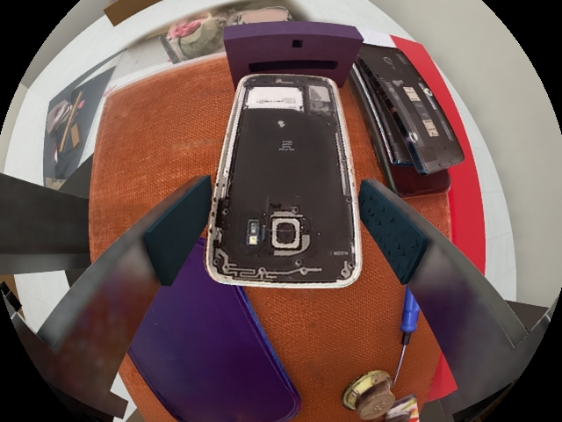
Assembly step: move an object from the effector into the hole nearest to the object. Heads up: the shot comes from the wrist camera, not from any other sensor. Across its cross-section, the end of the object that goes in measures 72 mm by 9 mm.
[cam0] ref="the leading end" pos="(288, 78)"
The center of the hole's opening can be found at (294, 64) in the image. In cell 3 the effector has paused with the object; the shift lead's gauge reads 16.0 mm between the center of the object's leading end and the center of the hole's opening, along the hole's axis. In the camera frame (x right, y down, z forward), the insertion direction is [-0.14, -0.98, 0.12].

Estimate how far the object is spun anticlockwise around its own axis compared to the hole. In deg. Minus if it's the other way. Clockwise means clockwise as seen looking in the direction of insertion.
+1

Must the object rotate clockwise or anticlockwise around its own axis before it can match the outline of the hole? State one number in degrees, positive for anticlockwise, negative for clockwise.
-1

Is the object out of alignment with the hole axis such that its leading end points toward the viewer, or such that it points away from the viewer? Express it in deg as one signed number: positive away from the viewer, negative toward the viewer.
+14

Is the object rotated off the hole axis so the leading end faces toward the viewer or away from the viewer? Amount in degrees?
Away, 14°

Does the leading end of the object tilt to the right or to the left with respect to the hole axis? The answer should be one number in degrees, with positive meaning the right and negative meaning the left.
+7

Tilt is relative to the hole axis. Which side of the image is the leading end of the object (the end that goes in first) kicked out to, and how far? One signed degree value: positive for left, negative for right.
-7°

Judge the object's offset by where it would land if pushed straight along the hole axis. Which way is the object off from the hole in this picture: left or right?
left

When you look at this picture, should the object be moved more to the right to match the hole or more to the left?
right
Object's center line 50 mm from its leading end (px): (287, 122)
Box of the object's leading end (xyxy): [248, 73, 328, 85]
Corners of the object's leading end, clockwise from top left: (248, 73), (328, 77), (326, 85), (249, 82)
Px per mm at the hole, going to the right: 1.2
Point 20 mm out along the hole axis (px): (299, 81)
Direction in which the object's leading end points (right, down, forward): [0.03, -0.95, 0.32]
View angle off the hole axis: 43°
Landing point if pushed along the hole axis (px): (285, 65)
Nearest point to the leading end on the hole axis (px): (298, 77)
